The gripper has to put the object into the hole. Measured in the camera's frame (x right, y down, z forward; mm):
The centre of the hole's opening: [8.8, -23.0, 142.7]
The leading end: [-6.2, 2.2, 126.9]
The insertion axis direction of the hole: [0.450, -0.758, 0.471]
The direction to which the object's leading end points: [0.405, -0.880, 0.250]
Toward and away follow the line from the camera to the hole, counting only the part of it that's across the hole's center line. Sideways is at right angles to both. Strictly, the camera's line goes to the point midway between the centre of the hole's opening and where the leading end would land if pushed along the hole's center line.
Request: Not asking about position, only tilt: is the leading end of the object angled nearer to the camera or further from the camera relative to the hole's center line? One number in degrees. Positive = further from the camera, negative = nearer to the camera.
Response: -13.4

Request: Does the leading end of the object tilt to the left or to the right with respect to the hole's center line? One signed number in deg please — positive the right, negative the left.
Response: -6.3

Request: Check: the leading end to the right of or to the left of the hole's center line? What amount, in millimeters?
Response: 0.0 mm
